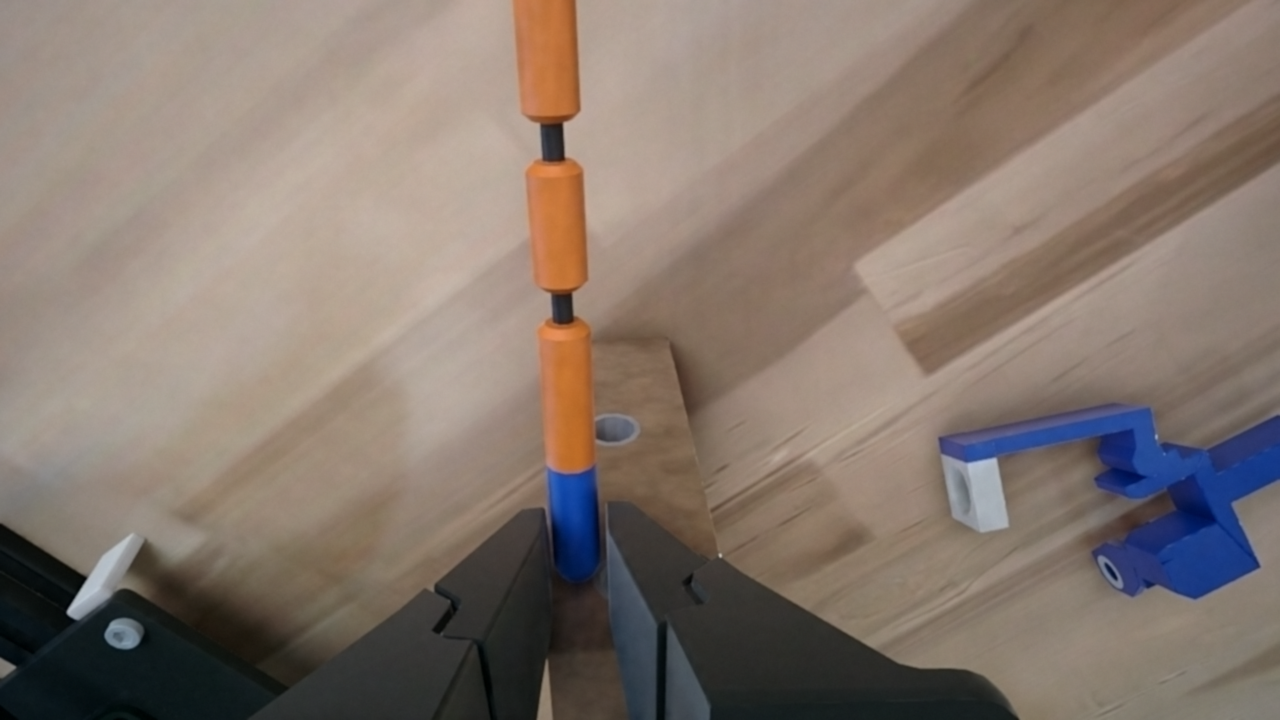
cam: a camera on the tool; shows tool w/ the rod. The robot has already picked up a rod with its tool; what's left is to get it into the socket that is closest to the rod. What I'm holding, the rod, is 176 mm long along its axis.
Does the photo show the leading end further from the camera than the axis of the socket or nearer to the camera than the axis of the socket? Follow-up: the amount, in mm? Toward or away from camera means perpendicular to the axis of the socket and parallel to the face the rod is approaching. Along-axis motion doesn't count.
0 mm
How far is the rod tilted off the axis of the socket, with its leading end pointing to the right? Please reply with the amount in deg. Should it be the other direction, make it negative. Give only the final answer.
0
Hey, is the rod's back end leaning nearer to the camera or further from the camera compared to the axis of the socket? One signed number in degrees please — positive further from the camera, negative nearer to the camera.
5
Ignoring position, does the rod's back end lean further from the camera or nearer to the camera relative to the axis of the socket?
further
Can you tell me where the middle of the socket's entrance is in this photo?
[628, 577]
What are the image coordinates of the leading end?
[578, 577]
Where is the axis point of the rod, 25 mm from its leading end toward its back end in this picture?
[571, 454]
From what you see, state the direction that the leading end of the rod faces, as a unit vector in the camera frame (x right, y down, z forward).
[0.02, 0.90, 0.44]
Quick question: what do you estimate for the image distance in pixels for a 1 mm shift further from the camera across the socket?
4.1
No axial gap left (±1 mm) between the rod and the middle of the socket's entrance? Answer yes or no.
yes
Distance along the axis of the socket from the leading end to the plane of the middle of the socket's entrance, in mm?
1 mm
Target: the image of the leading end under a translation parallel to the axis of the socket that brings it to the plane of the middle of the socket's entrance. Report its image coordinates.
[578, 580]
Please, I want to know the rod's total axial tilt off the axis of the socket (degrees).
5
